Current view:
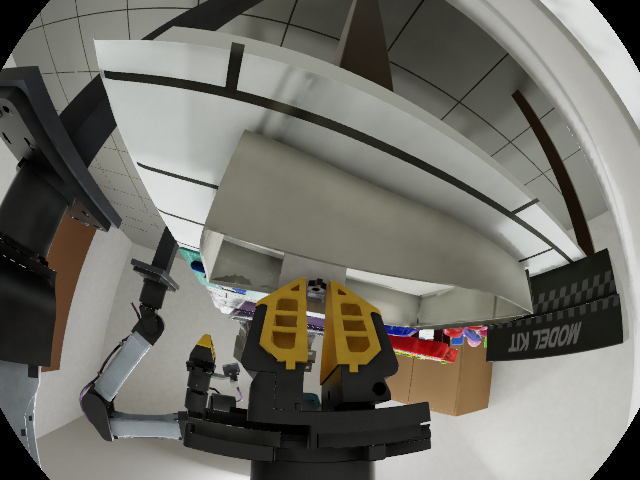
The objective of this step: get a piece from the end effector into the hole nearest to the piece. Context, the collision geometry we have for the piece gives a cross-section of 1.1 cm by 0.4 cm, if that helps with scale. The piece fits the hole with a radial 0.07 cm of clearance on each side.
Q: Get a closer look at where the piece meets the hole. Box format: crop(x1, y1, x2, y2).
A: crop(260, 250, 360, 350)
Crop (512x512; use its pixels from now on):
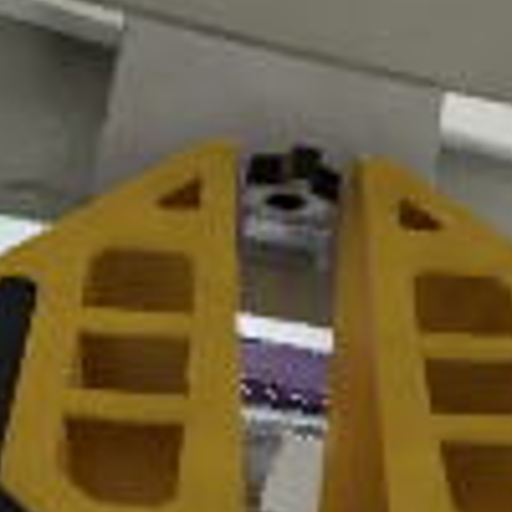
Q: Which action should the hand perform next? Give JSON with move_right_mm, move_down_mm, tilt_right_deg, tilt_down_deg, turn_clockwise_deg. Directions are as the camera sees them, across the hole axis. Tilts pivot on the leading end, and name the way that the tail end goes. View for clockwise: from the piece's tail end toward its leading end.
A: {"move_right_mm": 3.4, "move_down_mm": 3.2, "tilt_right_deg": 0, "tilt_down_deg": 1, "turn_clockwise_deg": -1}
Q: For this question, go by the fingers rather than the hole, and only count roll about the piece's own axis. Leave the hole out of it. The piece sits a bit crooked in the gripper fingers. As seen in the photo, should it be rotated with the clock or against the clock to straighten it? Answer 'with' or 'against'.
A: against
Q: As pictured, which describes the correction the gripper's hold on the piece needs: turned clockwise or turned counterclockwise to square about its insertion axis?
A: It needs to be turned counterclockwise.
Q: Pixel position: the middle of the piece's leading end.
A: [273, 207]
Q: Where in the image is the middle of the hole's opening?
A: [288, 243]
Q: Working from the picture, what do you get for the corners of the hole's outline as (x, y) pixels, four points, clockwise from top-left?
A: [246, 215], [335, 232], [329, 271], [240, 253]
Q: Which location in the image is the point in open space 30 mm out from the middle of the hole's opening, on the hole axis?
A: [330, 198]
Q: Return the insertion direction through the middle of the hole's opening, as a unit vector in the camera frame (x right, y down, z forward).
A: [-0.17, 0.39, 0.90]
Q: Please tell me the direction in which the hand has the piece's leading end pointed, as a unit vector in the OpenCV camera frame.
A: [-0.18, 0.40, 0.90]
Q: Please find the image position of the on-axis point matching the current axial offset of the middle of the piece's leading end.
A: [299, 231]
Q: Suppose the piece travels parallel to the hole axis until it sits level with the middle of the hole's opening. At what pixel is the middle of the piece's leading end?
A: [263, 219]
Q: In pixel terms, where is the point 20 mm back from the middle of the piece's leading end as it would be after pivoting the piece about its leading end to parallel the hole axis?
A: [298, 172]
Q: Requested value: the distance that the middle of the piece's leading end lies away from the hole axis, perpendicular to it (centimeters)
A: 0.46 cm
